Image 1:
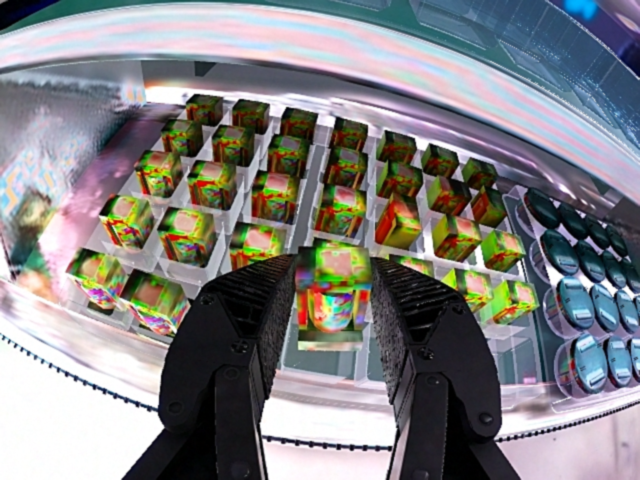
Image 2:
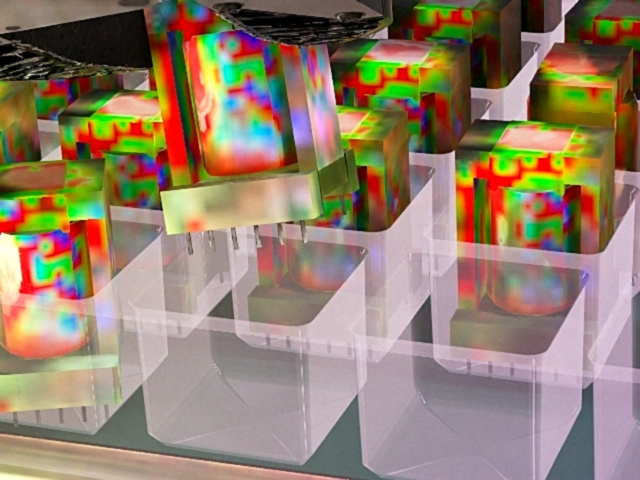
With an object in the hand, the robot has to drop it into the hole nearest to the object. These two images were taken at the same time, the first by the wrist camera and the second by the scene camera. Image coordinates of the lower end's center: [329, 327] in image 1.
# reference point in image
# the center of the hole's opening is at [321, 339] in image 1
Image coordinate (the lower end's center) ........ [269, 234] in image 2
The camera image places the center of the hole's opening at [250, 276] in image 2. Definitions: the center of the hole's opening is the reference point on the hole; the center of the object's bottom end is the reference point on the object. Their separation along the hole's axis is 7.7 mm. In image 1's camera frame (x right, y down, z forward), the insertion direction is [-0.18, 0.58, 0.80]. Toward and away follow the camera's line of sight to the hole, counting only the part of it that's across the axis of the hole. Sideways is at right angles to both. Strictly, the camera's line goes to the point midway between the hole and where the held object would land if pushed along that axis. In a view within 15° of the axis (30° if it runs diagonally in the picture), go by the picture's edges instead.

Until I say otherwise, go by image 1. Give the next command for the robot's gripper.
Tilt the object's tail end 14° right and 6° to the near side, pivoting on its lower end. Turn it 6° clockwise, as seen from its tail end. Shift the object 6.0 mm to the near side. Then slide it straight in.
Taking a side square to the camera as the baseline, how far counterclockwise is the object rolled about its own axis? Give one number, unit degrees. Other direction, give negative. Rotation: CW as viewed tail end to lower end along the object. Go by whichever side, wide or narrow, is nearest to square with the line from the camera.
+3
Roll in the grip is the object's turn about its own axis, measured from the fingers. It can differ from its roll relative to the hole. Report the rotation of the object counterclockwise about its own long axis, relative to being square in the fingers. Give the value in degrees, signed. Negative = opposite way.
+2
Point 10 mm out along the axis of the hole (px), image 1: [324, 334]
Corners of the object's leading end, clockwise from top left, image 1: [307, 304], [351, 305], [353, 351], [304, 350]
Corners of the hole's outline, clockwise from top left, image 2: [123, 305], [201, 229], [372, 248], [305, 327]
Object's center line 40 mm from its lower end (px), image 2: [239, 47]
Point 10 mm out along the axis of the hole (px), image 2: [247, 232]
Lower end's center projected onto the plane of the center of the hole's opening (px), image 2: [271, 266]
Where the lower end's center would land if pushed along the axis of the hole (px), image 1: [326, 331]
